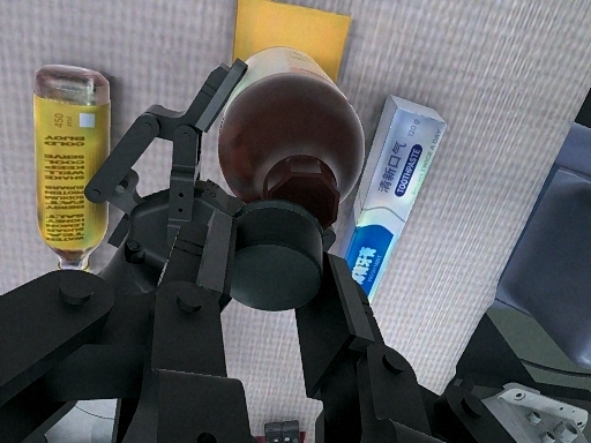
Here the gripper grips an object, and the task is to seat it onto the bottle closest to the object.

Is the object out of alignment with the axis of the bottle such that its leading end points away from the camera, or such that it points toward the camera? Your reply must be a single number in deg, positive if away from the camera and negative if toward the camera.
-12
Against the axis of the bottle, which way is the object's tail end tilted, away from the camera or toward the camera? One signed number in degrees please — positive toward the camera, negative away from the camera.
-12
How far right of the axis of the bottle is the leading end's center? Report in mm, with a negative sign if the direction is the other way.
-10
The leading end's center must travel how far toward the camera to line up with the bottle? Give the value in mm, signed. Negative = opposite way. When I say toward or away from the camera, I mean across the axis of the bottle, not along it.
+7
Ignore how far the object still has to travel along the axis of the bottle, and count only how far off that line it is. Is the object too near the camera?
No
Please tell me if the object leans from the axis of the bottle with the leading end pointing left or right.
right
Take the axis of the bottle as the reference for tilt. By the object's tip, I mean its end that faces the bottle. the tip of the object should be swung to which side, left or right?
left
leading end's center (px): (275, 237)
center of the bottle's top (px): (303, 206)
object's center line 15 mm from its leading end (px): (271, 273)
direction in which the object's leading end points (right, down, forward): [0.04, -0.65, 0.75]
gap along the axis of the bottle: 5 mm
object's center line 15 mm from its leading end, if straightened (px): (276, 264)
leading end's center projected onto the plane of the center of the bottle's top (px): (274, 229)
